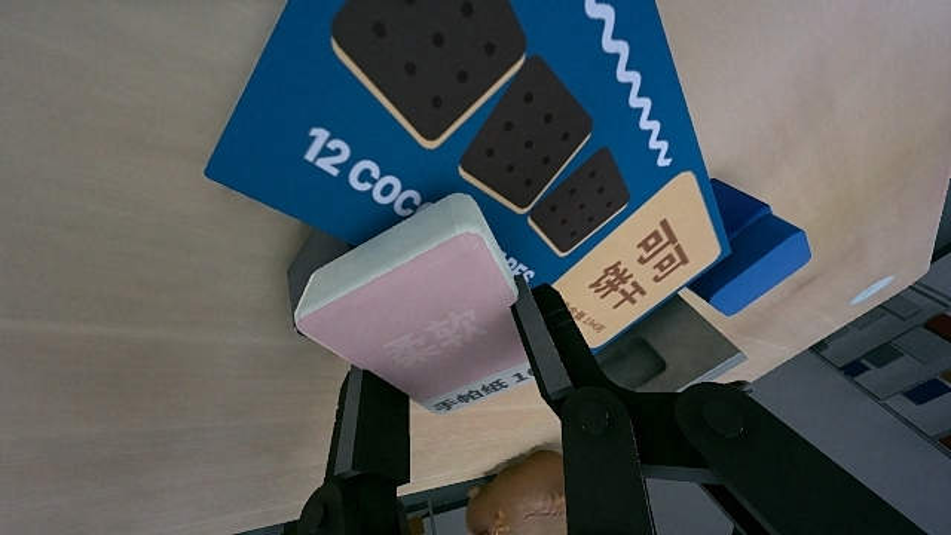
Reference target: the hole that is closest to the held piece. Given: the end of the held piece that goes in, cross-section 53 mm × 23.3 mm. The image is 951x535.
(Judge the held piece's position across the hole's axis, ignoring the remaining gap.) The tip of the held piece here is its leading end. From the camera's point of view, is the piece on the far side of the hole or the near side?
The far side
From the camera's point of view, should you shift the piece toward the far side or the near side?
The near side
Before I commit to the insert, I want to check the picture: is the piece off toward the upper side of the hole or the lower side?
It's off toward the lower side in the picture.
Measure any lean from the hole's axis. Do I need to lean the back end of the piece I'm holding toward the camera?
No.
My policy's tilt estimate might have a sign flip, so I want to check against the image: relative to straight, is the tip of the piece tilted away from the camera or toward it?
The tip is tilted away from the camera.
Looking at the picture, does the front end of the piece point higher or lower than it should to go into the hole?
lower
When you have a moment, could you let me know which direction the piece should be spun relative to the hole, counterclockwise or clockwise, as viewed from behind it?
Counterclockwise
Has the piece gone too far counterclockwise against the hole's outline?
No
